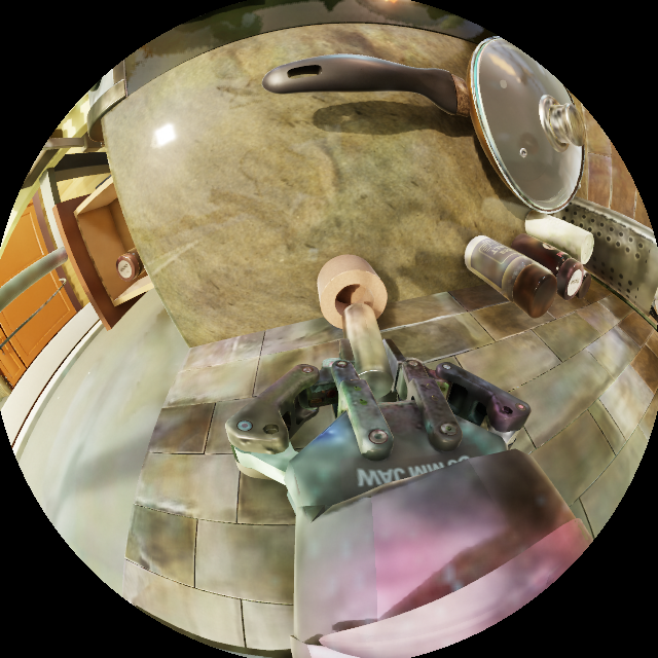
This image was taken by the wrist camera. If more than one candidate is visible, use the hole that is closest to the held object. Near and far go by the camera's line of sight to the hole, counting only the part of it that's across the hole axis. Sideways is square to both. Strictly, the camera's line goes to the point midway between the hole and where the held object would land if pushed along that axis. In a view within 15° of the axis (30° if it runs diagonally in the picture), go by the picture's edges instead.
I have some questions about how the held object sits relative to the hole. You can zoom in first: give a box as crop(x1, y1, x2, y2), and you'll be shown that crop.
crop(260, 250, 440, 430)
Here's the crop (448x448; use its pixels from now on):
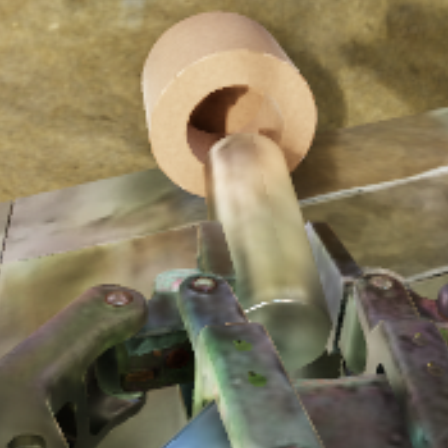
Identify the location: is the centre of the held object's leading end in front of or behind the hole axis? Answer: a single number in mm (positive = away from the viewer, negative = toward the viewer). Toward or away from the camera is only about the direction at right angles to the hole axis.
14.4
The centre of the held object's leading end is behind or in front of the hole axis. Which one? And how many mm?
behind, 14.4 mm
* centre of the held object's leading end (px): (244, 167)
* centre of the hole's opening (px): (235, 130)
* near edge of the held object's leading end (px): (231, 133)
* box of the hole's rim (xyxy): [186, 85, 283, 171]
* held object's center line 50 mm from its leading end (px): (263, 265)
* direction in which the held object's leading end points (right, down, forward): [-0.01, -0.59, 0.81]
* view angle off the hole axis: 31°
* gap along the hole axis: 1.5 mm
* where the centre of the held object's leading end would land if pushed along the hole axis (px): (243, 164)
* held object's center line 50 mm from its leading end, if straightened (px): (279, 262)
